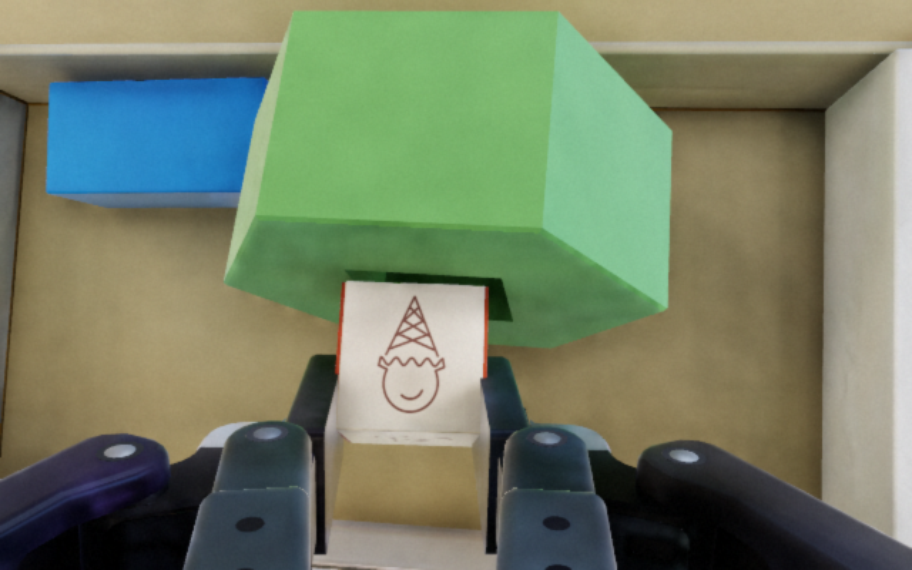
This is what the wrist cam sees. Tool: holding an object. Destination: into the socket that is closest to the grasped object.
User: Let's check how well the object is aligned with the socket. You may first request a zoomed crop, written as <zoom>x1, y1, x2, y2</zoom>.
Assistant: <zoom>220, 170, 620, 570</zoom>
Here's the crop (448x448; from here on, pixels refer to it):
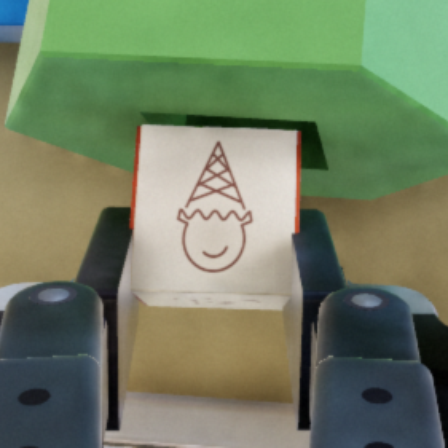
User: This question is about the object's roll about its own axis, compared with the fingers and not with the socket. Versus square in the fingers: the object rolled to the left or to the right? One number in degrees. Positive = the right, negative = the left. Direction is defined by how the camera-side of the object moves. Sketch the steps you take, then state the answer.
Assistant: Across its leading end, its midline runs from [146, 145] to [296, 150]
Square in the fingers, that would run from [145, 145] to [296, 151]
So it's rolled about 2° to the left
Answer: -2
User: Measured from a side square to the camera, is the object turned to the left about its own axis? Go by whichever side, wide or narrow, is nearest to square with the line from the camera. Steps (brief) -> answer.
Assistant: Across its leading end, its midline runs from [146, 145] to [296, 150]
Square to the camera, that would run from [145, 145] to [296, 151]
So it's rolled about 2° to the left
Answer: Yes
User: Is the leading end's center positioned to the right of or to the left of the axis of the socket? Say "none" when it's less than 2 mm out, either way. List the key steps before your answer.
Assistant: Leading end at [221, 148], socket at [241, 143]
Gap along the axis ≈ 1.4 mm
Pushed straight in, it lands at [222, 141]
Its miss has a component of 18.8 px to the left
Scale that way ≈ 5.46 px/mm
Offset = 18.8 / 5.46 = 3.4 mm
Answer: Left
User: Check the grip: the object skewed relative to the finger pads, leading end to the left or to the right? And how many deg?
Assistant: Right, 1°
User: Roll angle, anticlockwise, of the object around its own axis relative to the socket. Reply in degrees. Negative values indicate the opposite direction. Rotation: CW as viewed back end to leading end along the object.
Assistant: -9
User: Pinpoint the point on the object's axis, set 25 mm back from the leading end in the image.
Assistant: [215, 286]
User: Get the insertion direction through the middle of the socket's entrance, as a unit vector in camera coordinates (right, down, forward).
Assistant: [0.10, -0.95, 0.29]
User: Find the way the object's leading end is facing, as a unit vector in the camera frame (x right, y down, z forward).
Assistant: [0.03, -0.96, 0.28]
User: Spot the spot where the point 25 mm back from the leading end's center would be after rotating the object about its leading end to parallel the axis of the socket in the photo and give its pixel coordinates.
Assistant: [205, 285]
